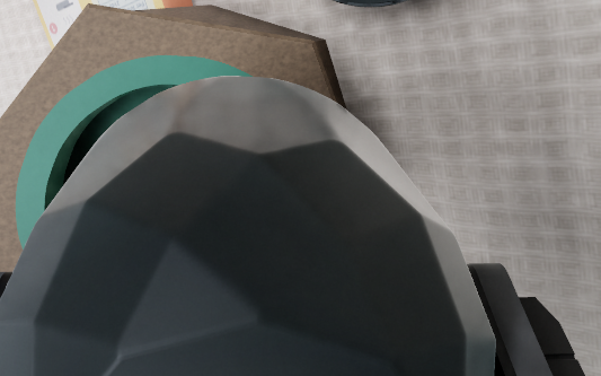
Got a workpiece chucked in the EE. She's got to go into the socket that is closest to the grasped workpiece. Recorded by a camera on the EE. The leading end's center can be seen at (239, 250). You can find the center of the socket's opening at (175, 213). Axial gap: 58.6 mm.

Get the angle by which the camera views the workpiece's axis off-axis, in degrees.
25 degrees

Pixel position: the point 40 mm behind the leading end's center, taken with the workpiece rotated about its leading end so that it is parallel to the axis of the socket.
(243, 335)

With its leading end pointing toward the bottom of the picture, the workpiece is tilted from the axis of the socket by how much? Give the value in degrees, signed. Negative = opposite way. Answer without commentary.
-7

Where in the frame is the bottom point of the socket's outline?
(177, 335)

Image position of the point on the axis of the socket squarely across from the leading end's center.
(149, 281)

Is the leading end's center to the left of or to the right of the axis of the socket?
Right

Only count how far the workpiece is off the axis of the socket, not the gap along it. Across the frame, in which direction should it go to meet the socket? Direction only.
left

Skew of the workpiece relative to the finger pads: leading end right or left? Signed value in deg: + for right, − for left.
-1

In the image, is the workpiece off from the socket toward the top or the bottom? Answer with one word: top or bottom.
top

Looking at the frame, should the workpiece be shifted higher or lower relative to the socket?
Lower

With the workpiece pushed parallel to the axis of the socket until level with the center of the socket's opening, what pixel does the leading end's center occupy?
(236, 192)

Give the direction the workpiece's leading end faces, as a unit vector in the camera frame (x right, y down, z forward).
[-0.05, -0.26, 0.96]
